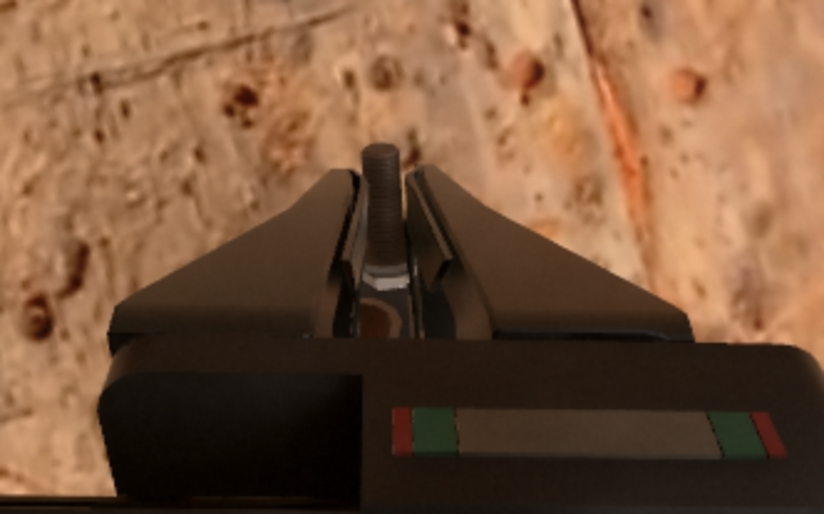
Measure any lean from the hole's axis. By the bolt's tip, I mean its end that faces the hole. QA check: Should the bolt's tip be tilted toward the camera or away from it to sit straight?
The tip should be tilted 7° away from the camera.

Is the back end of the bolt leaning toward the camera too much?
No

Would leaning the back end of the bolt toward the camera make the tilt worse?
No

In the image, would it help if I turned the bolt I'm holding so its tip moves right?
Yes

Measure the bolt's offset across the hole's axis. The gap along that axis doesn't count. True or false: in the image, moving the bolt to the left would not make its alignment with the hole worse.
True

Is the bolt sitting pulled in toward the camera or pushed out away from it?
Pushed out away from the camera, 2.7 mm.
